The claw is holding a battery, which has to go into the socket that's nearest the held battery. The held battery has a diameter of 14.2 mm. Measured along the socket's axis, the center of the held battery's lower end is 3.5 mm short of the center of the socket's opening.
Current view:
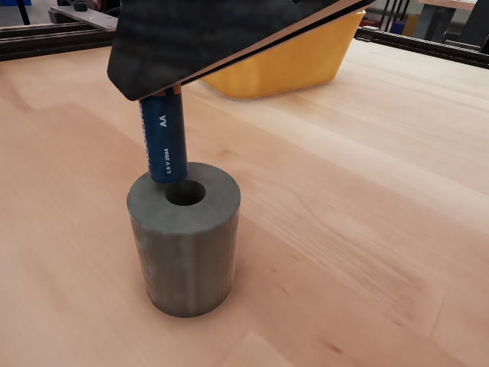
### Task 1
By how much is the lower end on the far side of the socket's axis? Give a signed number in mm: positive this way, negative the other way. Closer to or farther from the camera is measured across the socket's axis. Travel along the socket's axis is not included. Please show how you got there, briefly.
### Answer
Lower end at (169, 175), socket at (185, 192)
Gap along the axis ≈ 3.5 mm
Pushed straight in, it lands at (170, 183)
Its miss has a component of 10.3 px further from the camera
Scale that way ≈ 1.65 px/mm
Offset = 10.3 / 1.65 = 6.2 mm
Answer: 6.2

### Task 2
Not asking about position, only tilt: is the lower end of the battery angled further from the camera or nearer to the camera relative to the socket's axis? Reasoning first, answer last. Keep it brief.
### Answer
Lower end at (169, 175)
20 mm back along its center line: (163, 123)
If it were straight, that would be at (164, 127)
The difference has a component of 5.8 px further from the camera
At about 1.36 px/mm, that's 5.8 / 1.36 = 4.3 mm
Its top leans asin(4.3 / 20) = 12° that way, so its lower end points nearer to the camera
Answer: nearer
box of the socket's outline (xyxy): [164, 180, 205, 205]
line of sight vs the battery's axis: 66°
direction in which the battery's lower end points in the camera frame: [0.00, 0.90, 0.44]
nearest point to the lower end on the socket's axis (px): (185, 184)
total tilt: 12°
